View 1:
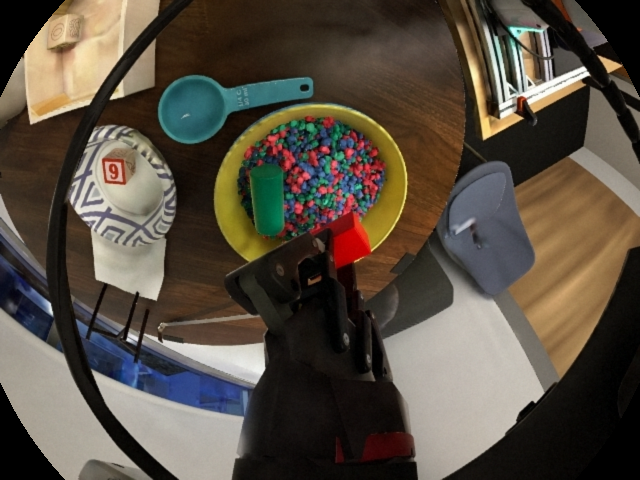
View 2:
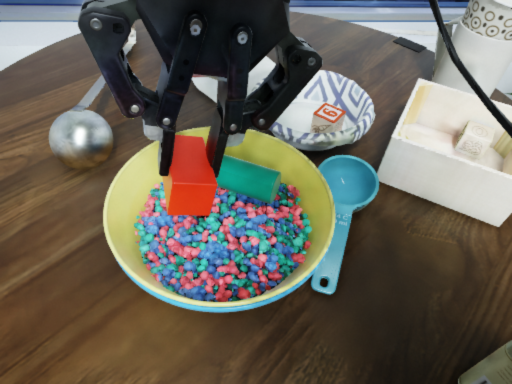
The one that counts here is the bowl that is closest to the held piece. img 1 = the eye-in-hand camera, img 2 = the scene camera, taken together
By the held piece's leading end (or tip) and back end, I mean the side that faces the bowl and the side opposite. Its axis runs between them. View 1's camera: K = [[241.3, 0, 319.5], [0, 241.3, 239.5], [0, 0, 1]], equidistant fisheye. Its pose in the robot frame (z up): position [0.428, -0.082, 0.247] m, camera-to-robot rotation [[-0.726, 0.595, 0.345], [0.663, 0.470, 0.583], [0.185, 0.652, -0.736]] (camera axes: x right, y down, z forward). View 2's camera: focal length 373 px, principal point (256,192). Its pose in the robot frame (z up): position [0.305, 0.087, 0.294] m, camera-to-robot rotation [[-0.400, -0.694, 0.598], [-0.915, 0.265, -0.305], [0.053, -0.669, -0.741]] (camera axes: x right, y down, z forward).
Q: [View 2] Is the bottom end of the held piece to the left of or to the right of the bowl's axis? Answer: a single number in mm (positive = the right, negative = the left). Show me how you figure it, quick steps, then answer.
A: Leading end at (183,188), bowl at (223,199)
Gap along the axis ≈ 13.6 mm
Pushed straight in, it lands at (185,200)
Its miss has a component of 37.8 px to the left
Scale that way ≈ 1.31 px/mm
Offset = 37.8 / 1.31 = 28.9 mm
Answer: -28.9

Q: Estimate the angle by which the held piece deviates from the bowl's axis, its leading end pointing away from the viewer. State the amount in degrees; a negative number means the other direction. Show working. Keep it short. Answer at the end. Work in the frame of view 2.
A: If it were straight, the held piece would be seen about 43° from end-on
It's seen about 52° from end-on
Its back end leans 52 - 43 = 9° away from the viewer, so its leading end points toward the viewer
Answer: -9

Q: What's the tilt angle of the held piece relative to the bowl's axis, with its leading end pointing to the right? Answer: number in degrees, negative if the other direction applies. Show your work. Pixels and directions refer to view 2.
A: Leading end at (183,188)
20 mm back along its center line: (187,166)
If it were straight, that would be at (181,169)
The difference has a component of 6.5 px to the right
At about 1.44 px/mm, that's 6.5 / 1.44 = 4.5 mm
Its back end leans asin(4.5 / 20) = 13° that way, so its leading end points to the left
Answer: -13
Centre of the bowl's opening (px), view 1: (316,206)
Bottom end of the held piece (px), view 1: (331,237)
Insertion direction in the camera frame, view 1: [-0.18, -0.65, 0.74]
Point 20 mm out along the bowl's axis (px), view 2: (222,181)
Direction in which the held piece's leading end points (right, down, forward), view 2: [-0.25, 0.77, 0.59]
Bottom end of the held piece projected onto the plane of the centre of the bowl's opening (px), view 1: (328,228)

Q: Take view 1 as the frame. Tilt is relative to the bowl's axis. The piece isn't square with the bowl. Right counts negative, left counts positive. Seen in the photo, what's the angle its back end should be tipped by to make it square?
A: -11°
